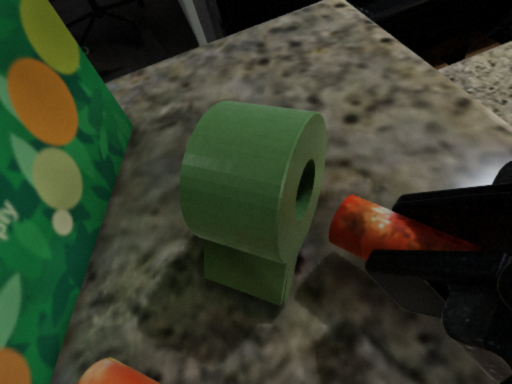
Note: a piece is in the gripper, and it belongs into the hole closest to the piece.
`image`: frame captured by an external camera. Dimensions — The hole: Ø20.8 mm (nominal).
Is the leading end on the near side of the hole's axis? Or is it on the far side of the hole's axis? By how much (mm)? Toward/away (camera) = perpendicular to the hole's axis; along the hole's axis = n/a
Far side, 11.0 mm

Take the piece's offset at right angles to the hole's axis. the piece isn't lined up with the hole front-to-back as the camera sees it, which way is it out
back, away from the camera

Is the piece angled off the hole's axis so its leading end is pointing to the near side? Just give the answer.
No

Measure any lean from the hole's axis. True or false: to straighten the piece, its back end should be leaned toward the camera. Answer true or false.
false

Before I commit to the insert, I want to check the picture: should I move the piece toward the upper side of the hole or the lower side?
Move it toward the upper side in the picture.

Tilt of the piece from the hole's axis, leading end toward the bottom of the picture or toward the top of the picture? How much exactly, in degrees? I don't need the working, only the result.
Up, 10 deg

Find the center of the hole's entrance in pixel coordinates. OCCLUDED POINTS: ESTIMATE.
[305, 189]

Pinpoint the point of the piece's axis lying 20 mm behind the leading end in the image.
[399, 245]

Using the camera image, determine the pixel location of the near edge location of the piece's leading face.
[333, 216]

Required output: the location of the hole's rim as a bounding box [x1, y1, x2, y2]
[295, 158, 315, 220]

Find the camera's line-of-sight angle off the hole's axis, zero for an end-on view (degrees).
77 deg

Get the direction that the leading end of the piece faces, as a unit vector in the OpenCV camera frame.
[-0.74, -0.36, 0.56]

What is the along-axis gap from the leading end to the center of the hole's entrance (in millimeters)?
12.7 mm

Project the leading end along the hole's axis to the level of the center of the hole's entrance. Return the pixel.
[308, 210]

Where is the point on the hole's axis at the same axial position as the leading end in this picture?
[344, 198]

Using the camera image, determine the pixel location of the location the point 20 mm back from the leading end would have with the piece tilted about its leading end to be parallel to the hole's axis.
[403, 234]

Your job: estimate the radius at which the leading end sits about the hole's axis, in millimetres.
13.1 mm
